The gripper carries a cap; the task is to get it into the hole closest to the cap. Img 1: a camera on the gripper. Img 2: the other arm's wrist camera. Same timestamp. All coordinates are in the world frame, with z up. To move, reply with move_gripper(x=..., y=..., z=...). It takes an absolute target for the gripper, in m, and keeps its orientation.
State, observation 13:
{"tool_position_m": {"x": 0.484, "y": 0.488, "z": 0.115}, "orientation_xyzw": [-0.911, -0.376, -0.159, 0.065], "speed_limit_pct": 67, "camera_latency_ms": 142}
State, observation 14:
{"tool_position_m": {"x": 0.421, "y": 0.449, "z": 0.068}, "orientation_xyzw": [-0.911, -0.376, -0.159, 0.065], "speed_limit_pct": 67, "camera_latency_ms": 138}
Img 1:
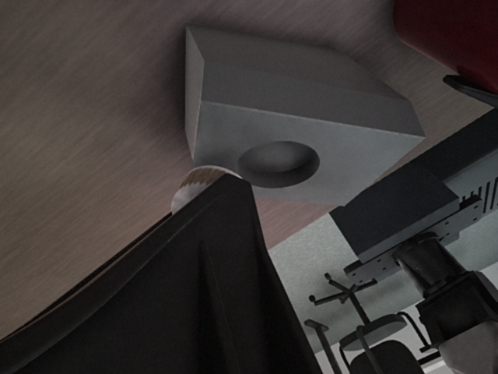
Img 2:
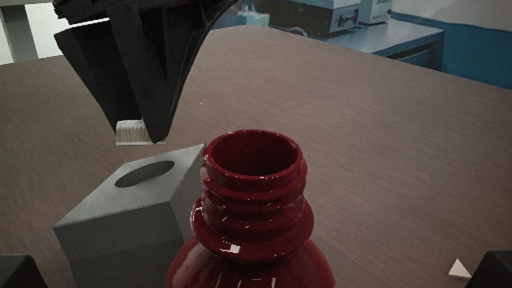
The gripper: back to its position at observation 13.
move_gripper(x=0.484, y=0.488, z=0.115)
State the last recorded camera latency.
138 ms
